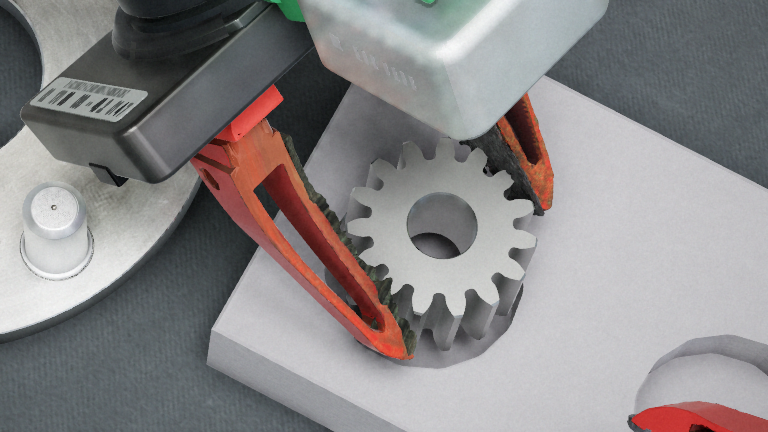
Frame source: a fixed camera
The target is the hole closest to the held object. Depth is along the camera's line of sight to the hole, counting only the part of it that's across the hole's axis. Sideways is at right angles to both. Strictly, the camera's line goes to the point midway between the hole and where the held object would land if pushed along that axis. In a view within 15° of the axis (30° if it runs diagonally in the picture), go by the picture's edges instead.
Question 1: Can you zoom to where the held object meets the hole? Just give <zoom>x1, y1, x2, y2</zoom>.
<zoom>200, 72, 560, 432</zoom>
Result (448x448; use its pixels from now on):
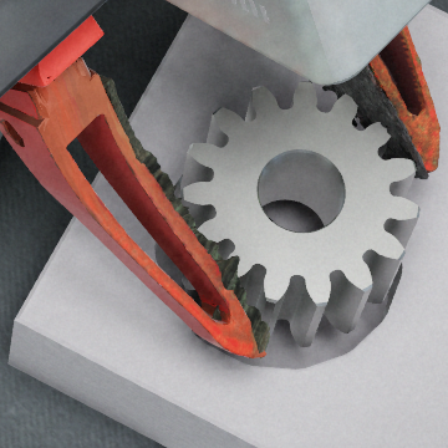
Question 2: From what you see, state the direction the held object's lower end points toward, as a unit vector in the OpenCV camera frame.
[-0.09, 0.35, 0.93]
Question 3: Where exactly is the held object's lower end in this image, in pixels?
(286,238)
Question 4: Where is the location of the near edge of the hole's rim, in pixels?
(234,359)
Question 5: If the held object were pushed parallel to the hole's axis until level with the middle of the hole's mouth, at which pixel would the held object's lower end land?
(285,240)
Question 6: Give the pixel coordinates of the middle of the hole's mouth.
(279,249)
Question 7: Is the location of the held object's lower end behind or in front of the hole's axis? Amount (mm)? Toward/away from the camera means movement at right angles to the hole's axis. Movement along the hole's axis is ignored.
behind, 2 mm
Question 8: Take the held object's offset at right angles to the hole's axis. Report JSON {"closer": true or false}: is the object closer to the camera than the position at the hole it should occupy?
{"closer": false}
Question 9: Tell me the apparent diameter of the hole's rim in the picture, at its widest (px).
249 px
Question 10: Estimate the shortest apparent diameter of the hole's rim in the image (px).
231 px
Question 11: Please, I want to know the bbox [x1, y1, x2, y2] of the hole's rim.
[156, 134, 402, 369]
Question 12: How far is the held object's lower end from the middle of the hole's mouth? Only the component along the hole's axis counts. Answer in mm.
1 mm
